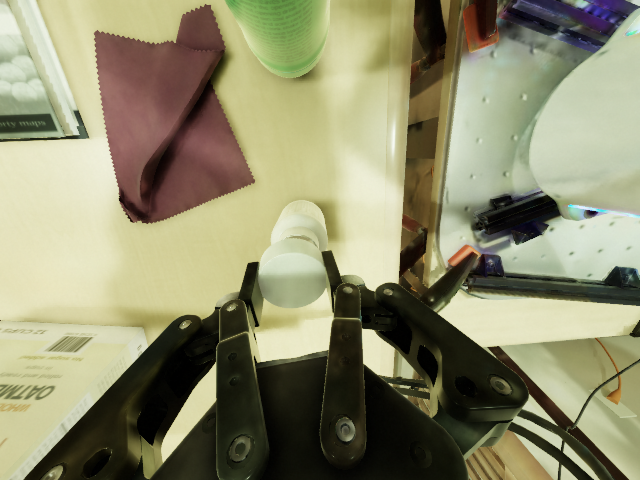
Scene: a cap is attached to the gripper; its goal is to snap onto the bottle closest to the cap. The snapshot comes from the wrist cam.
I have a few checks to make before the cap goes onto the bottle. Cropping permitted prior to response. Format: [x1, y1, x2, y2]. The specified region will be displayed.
[230, 190, 350, 310]
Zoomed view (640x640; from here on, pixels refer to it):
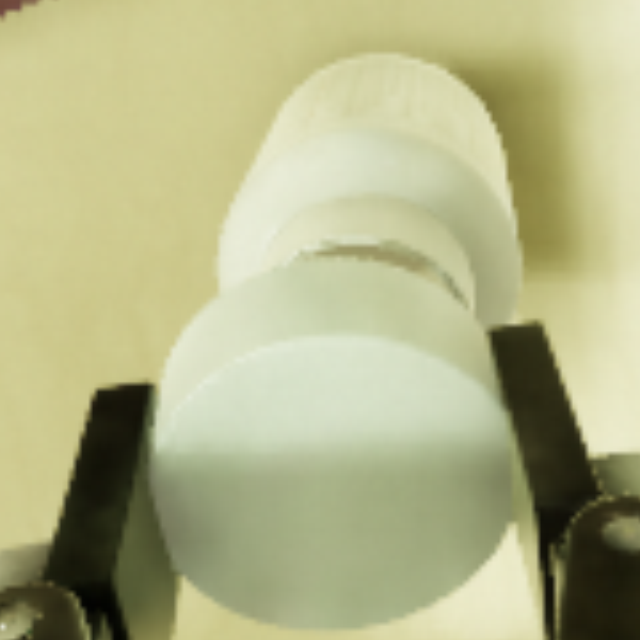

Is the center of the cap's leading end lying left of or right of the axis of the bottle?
Left

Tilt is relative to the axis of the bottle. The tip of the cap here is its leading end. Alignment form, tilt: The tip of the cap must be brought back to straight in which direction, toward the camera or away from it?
The tip must be brought back 5° away from the camera.

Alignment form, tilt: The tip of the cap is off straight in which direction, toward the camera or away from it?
The tip is off straight by 5° toward the camera.

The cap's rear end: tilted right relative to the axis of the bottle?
Yes

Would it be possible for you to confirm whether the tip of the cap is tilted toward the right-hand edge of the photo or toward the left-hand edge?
It is tilted toward the left-hand edge.

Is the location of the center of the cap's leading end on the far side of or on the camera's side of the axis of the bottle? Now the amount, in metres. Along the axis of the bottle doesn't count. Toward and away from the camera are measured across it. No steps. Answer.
0.000 m

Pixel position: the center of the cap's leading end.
[334, 406]

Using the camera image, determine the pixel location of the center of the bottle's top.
[360, 344]

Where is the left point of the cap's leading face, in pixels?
[159, 393]

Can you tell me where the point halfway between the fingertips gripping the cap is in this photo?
[334, 410]

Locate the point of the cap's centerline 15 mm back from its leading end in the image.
[338, 478]

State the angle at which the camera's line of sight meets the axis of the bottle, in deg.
26°

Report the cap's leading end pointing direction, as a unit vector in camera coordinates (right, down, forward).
[-0.14, -0.47, 0.87]

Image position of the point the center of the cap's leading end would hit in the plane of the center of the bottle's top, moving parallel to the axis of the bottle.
[345, 344]

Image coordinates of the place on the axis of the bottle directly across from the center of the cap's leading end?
[351, 406]

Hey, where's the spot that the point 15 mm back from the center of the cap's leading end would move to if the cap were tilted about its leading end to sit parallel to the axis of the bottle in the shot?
[323, 467]

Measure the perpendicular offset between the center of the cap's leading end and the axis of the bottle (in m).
0.002 m
